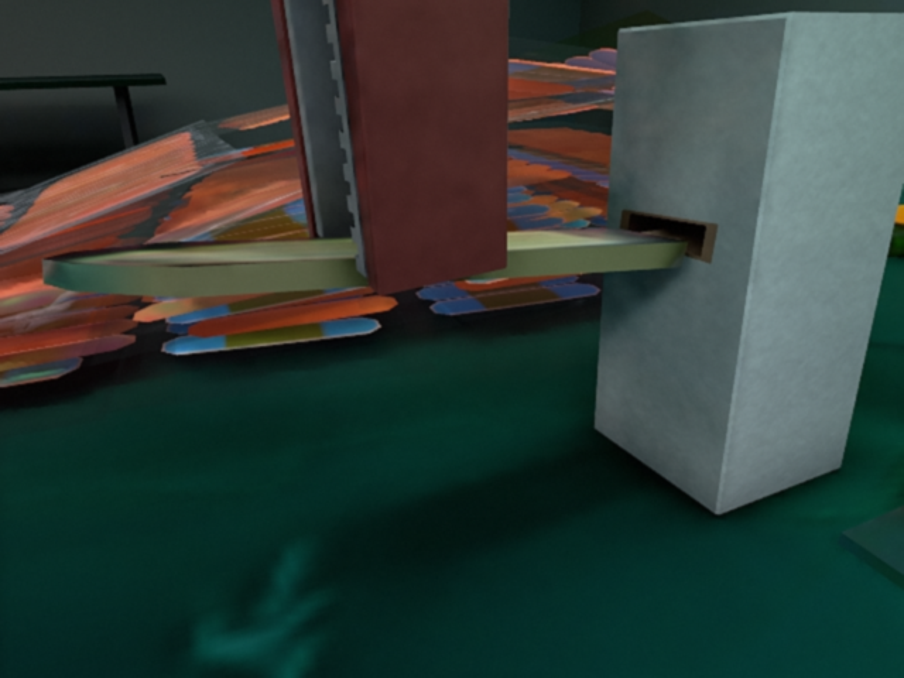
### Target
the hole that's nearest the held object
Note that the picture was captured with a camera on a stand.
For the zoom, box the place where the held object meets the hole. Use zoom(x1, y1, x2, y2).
zoom(530, 110, 820, 400)
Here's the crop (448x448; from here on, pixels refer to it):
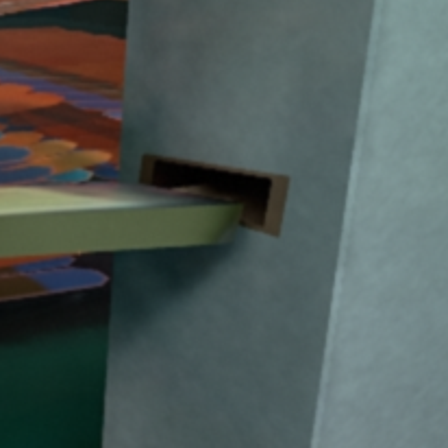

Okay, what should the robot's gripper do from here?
Tilt the held object's rear end 5 degrees toward the bottom of the picture, pivoting on its leading end. Move the held object 2 mm toward the top of the picture and 2 mm to the near side. Then slide it straight in.
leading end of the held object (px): (185, 207)
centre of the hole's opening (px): (206, 186)
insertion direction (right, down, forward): [0.90, -0.18, 0.40]
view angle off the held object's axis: 48 degrees
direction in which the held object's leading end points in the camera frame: [0.90, -0.09, 0.43]
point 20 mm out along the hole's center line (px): (65, 208)
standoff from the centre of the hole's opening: 1 mm
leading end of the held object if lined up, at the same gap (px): (196, 187)
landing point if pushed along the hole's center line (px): (194, 205)
